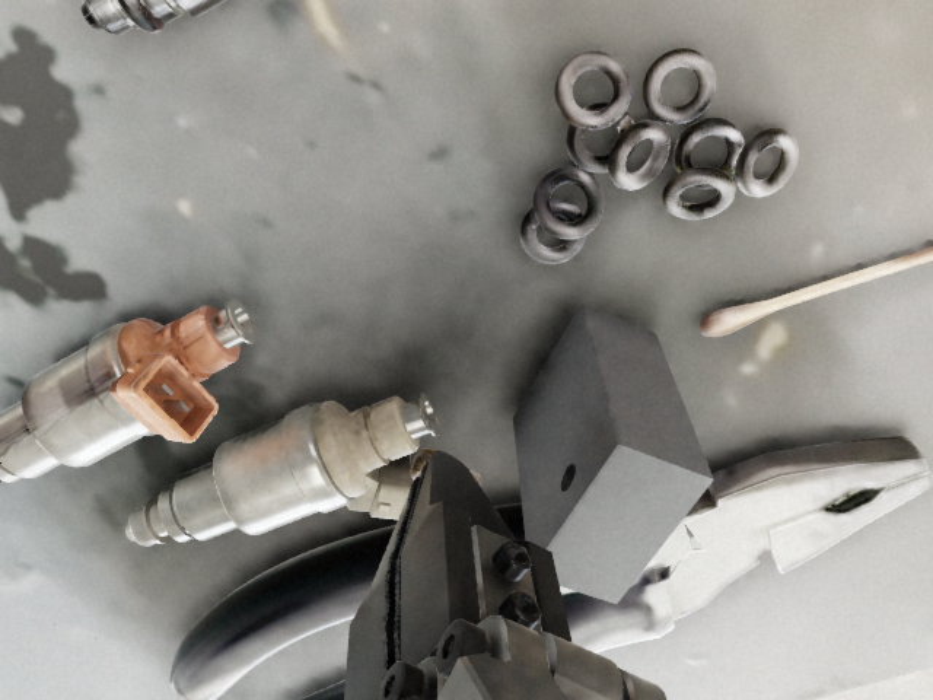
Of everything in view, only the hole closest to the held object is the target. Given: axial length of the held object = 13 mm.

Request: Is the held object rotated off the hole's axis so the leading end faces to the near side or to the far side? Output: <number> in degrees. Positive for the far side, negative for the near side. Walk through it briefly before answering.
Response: Leading end at (478, 484)
10 mm back along its center line: (433, 469)
If it were straight, that would be at (430, 468)
The difference has a component of 2.3 px to the near side
At about 1.28 px/mm, that's 2.3 / 1.28 = 1.8 mm
Its back end leans asin(1.8 / 10) = 10° that way, so its leading end points to the far side
Final answer: 10

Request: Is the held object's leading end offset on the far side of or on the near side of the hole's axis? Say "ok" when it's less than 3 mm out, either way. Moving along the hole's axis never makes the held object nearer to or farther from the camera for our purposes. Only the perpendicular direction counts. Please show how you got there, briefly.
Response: Leading end at (478, 484), hole at (568, 477)
Gap along the axis ≈ 14.8 mm
Pushed straight in, it lands at (545, 508)
Its miss has a component of 11.4 px to the far side
Scale that way ≈ 1.96 px/mm
Offset = 11.4 / 1.96 = 5.8 mm
Final answer: Far side

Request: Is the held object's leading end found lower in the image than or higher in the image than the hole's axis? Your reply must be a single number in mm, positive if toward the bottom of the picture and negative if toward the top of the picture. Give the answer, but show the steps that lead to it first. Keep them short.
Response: Leading end at (478, 484), hole at (568, 477)
Gap along the axis ≈ 14.8 mm
Pushed straight in, it lands at (545, 508)
Its miss has a component of 36.6 px toward the bottom of the picture
Scale that way ≈ 5.19 px/mm
Offset = 36.6 / 5.19 = 7.1 mm
Final answer: 7.1
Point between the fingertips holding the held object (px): (440, 456)
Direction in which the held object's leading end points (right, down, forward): [0.84, 0.36, 0.40]
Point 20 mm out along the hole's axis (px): (473, 443)
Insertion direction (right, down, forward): [0.91, 0.35, 0.23]
